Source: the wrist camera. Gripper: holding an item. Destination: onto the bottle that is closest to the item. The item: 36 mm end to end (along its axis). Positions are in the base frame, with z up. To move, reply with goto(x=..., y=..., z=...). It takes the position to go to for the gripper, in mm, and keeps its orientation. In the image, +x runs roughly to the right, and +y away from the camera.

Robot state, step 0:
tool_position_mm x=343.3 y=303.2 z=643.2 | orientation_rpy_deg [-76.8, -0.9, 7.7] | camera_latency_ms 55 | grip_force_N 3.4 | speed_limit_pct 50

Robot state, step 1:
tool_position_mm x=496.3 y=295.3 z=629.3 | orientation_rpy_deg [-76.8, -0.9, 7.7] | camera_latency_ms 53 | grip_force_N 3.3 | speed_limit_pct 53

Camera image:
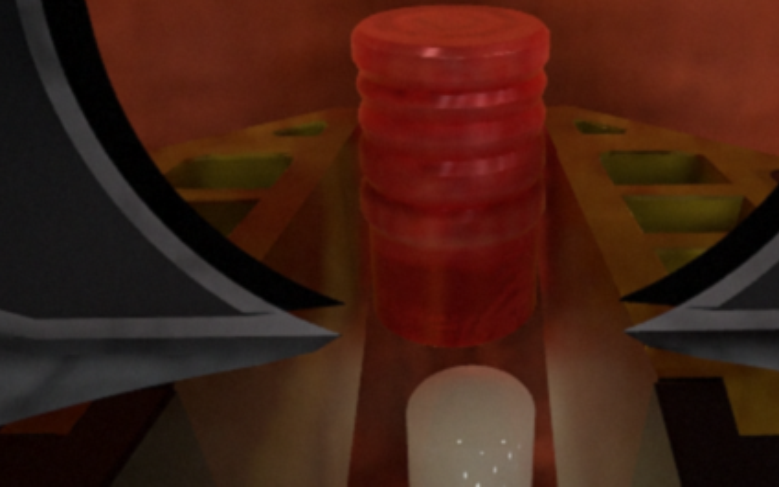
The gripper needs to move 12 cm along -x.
goto(x=376.3, y=295.3, z=629.3)

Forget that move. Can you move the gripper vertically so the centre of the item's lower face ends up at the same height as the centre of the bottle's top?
goto(x=496.3, y=295.3, z=608.3)

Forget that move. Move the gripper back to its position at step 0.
goto(x=343.3, y=303.2, z=643.2)
